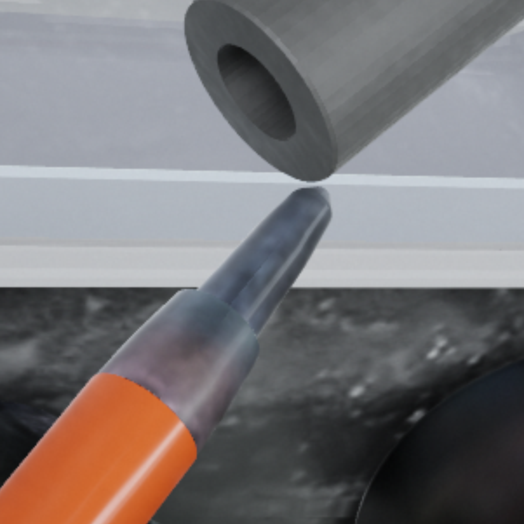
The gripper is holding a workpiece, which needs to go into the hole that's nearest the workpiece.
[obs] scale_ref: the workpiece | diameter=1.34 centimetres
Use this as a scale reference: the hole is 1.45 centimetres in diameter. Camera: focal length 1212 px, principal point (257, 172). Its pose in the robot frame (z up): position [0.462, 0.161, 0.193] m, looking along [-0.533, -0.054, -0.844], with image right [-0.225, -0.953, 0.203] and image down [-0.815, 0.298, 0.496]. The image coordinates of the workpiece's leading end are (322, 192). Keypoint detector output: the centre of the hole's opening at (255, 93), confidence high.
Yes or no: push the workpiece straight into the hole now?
No. Tilt the workpiece's tail end 9° up in the image and 14° away from the camera, pivoting on its leading end. Move the workpiece 14.5 mm up in the image and 6.5 mm away from the camera. Then slide it straight in.
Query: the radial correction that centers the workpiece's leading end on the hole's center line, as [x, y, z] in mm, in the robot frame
[7.4, 7.0, -12.3]
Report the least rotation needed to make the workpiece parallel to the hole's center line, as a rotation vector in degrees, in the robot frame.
[-17, -2, 0]
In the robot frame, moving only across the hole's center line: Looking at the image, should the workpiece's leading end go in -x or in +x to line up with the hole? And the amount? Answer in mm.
+x, 7.4 mm
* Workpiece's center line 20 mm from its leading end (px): (230, 309)
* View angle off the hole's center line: 67°
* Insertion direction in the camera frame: [0.73, -0.58, 0.36]
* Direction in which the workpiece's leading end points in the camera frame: [0.53, -0.63, 0.57]
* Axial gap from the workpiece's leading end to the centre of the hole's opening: 3.9 mm
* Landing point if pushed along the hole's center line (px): (346, 173)
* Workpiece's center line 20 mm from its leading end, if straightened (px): (195, 296)
